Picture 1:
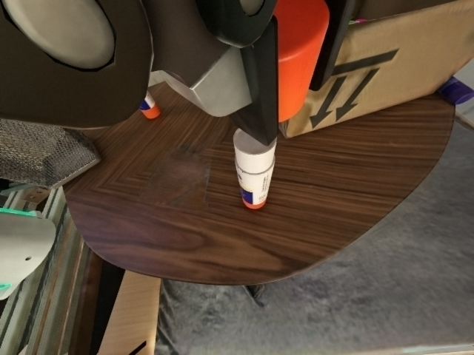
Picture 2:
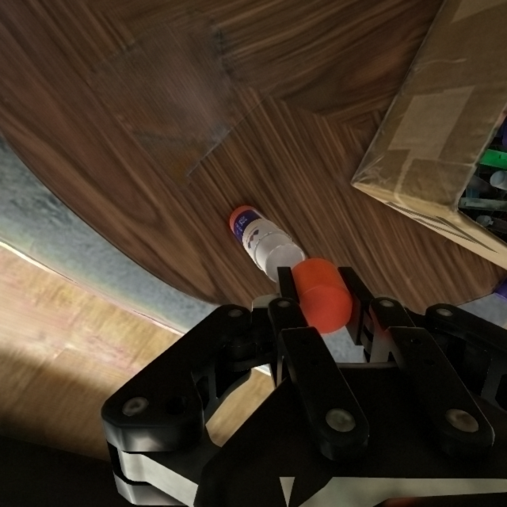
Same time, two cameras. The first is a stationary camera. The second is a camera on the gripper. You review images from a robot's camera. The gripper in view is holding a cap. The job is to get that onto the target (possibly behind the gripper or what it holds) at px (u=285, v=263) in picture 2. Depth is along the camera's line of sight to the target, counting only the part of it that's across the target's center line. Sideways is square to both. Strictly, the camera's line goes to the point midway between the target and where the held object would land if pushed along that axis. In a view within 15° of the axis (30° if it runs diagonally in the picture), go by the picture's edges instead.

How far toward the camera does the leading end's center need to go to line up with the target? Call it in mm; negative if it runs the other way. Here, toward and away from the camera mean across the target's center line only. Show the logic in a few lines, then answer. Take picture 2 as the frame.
Picture 2: leading end at (313, 281), target at (285, 263)
Picture 1: leading end at (271, 96), target at (254, 137)
Let g be the gap along the axis, d the offset away from picture 2's camera, and s the offset to the right in picture 2
s ≈ 3.9 mm
In picture 2 it looks 16.1 mm out along the axis: 0.49 g + 0.87 d - 0.02 s = 16.1
In picture 1 it looks 16.7 mm out along the axis: 0.68 g - 0.01 d + 0.73 s = 16.7
Solving: g = 20.5 mm, d = 7.1 mm
Answer: +7.1
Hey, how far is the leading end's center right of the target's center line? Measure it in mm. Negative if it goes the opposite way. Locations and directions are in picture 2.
+3.9
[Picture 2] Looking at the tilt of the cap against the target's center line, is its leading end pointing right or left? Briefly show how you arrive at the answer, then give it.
Leading end at (313, 281)
20 mm back along its center line: (321, 304)
If it were straight, that would be at (331, 299)
The difference has a component of 10.1 px left
At about 2.22 px/mm, that's 10.1 / 2.22 = 4.5 mm
Its rear end leans asin(4.5 / 20) = 13° that way, so its leading end points right
Answer: Right
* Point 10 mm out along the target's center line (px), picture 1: (254, 122)
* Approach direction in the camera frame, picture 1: [0.10, 0.46, 0.88]
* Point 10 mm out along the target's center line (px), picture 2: (291, 270)
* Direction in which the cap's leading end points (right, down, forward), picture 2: [-0.03, -0.42, 0.91]
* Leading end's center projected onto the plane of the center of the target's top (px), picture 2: (298, 267)
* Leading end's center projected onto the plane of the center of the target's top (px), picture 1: (267, 131)
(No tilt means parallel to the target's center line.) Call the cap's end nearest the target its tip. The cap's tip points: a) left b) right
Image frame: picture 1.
b
